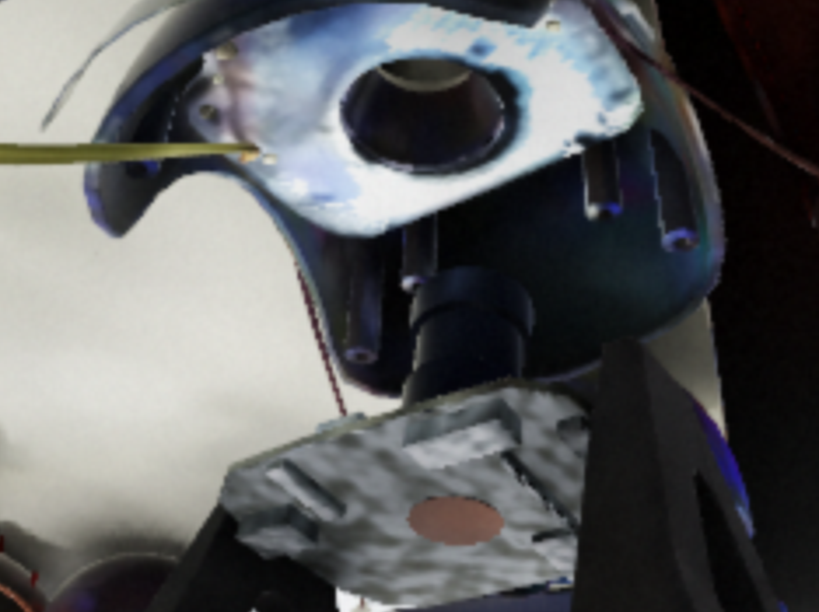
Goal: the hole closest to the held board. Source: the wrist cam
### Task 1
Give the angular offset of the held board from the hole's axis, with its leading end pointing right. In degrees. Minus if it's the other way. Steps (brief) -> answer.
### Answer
Leading end at (473, 305)
30 mm back along its center line: (457, 496)
If it were straight, that would be at (470, 512)
The difference has a component of 14.4 px left
At about 8.44 px/mm, that's 14.4 / 8.44 = 1.7 mm
Its tail end leans asin(1.7 / 30) = 3° that way, so its leading end points right
=> 3

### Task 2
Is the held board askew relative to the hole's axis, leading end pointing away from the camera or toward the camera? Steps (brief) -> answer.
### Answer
If it were straight, the held board would be seen about 56° from end-on
It's seen about 48° from end-on
Its tail end leans 56 - 48 = 8° toward the camera, so its leading end points away from the camera
=> Away

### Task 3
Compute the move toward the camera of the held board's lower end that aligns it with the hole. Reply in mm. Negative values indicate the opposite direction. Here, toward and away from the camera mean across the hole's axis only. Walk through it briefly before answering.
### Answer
Leading end at (473, 305), hole at (421, 118)
Gap along the axis ≈ 27.2 mm
Pushed straight in, it lands at (474, 156)
Its miss has a component of 35.8 px away from the camera
Scale that way ≈ 4.62 px/mm
Offset = 35.8 / 4.62 = 7.7 mm
=> 7.7
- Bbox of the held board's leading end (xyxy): [413, 264, 532, 344]
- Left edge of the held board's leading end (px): (413, 301)
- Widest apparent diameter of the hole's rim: 165 px
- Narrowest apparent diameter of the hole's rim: 114 px
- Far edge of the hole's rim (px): (421, 173)
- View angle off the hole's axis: 46 degrees
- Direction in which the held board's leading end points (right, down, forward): [0.09, -0.75, 0.65]
